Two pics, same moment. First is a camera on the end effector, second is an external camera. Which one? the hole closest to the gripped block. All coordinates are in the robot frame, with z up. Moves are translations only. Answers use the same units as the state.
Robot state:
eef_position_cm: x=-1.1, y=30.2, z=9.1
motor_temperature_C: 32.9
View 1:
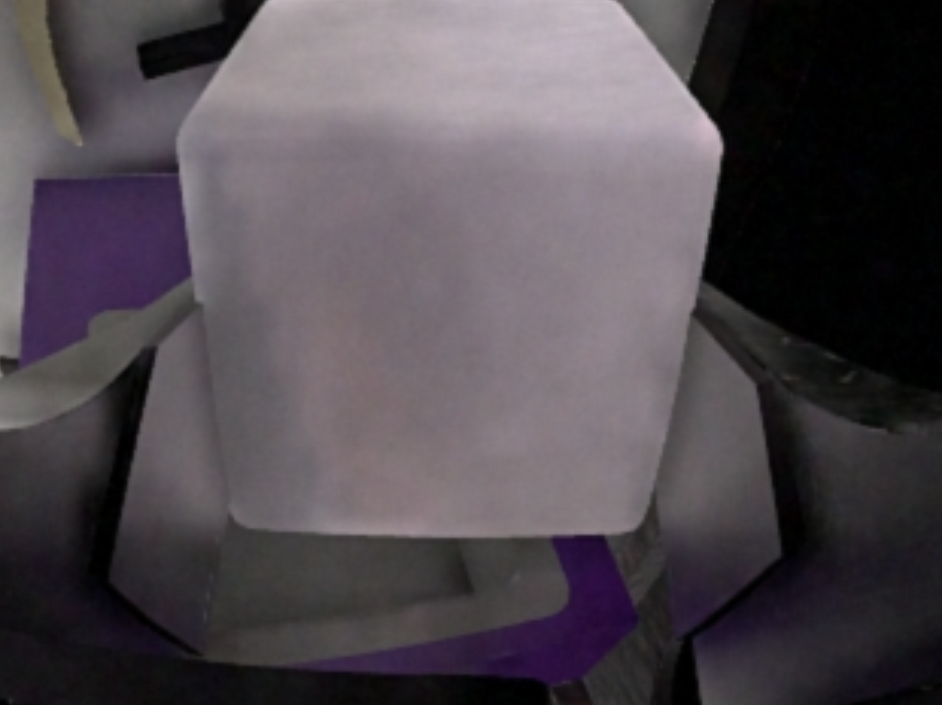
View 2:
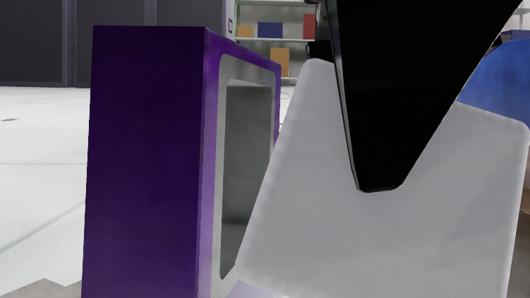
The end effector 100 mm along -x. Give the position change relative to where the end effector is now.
x=-10.0, y=0.0, z=0.0
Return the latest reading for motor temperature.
32.9 C
